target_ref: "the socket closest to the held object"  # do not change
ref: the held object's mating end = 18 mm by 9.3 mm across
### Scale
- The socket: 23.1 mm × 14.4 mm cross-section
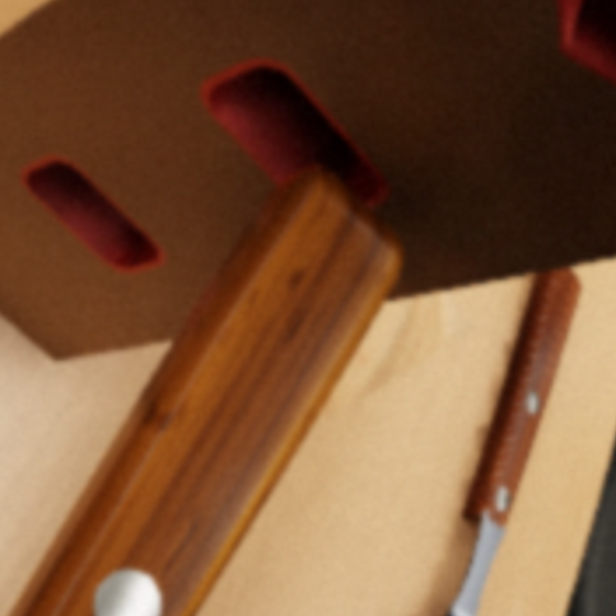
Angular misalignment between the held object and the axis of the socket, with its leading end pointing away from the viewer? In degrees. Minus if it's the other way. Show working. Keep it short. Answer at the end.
If it were straight, the held object would be seen about 53° from end-on
It's seen about 58° from end-on
Its back end leans 58 - 53 = 5° away from the viewer, so its leading end points toward the viewer
Answer: -5
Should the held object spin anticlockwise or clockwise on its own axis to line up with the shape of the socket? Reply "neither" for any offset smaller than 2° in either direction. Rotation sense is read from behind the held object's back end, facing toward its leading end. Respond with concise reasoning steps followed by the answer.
Across its leading end, its midline runs from (308, 161) to (397, 243)
Matched to the socket, that would run from (315, 159) to (390, 245)
So it's rolled about 10° anticlockwise
Answer: clockwise
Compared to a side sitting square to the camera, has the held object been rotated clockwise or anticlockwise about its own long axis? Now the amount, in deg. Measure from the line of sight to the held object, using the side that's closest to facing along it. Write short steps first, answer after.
Across its leading end, its midline runs from (308, 161) to (397, 243)
Square to the camera, that would run from (299, 170) to (407, 236)
So it's rolled about 21° clockwise
Answer: 21° clockwise
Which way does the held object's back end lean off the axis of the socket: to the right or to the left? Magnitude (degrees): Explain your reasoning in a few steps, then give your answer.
Leading end at (353, 203)
50 mm back along its center line: (139, 556)
If it were straight, that would be at (176, 567)
The difference has a component of 36.9 px to the left
At about 9.87 px/mm, that's 36.9 / 9.87 = 3.7 mm
Its back end leans asin(3.7 / 50) = 4° that way, so its leading end points to the right
Answer: 4° left
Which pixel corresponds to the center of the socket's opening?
(294, 143)
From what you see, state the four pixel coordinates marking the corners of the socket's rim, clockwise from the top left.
(196, 93), (274, 58), (393, 193), (311, 216)
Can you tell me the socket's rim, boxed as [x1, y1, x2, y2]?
[196, 58, 393, 216]
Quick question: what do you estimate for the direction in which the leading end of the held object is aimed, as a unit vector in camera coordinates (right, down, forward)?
[0.45, -0.75, 0.49]
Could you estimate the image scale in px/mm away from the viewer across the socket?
5.1
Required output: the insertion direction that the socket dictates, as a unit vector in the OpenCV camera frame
[0.36, -0.75, 0.56]
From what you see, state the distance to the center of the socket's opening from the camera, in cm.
12.7 cm
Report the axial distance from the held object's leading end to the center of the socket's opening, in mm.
2.5
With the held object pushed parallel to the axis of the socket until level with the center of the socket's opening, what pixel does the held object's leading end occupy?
(360, 188)
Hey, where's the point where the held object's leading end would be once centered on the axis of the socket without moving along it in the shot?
(286, 157)
